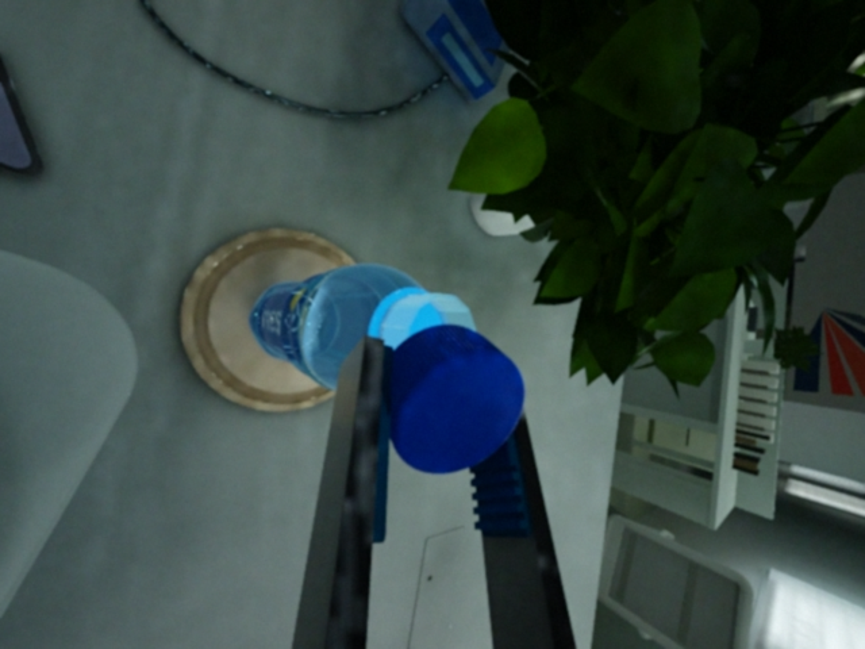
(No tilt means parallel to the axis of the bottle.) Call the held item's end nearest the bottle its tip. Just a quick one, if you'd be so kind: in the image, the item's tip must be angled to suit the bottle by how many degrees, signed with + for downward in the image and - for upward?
+22°

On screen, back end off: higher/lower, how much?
Lower, 22°

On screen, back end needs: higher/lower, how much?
Higher, 22°

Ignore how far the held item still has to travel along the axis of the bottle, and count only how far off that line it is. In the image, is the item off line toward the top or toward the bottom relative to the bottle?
Toward the bottom

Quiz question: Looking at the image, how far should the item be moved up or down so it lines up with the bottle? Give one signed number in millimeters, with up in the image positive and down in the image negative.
+14 mm

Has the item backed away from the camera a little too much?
No

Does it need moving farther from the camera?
Yes.

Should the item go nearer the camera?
No

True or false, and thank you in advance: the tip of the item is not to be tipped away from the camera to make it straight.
True
